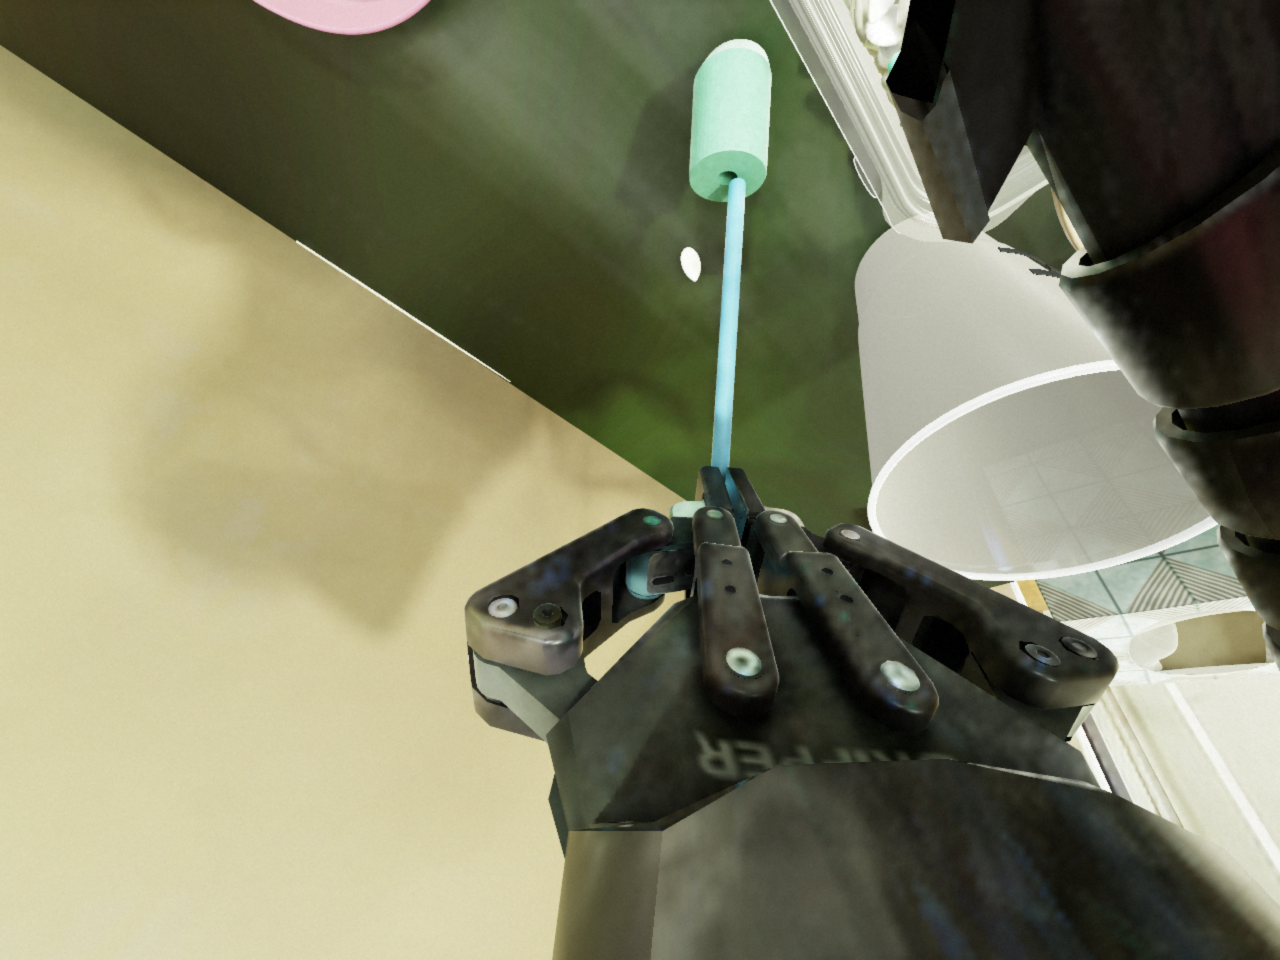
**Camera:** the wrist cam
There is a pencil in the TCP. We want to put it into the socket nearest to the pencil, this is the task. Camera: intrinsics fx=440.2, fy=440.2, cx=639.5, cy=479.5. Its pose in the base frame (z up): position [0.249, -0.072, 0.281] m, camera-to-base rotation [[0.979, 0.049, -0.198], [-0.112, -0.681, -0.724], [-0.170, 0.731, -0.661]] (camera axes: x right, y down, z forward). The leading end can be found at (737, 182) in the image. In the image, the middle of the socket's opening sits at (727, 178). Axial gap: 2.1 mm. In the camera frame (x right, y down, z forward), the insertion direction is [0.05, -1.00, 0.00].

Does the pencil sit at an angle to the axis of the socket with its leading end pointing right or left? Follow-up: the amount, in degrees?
right, 1°
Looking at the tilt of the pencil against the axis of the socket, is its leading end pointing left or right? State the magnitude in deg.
right, 1°
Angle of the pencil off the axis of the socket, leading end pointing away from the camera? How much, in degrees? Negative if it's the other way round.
6
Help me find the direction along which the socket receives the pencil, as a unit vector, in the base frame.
[0.00, 0.68, -0.74]
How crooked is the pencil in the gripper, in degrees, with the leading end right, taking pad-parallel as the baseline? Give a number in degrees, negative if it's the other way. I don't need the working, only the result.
0
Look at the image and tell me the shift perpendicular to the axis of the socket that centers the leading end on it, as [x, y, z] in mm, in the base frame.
[-4.2, 0.1, 0.1]
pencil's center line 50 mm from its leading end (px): (730, 299)
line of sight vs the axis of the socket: 56°
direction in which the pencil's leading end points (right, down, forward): [0.08, -0.99, 0.10]
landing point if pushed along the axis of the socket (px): (737, 177)
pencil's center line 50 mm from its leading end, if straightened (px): (731, 305)
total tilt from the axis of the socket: 6°
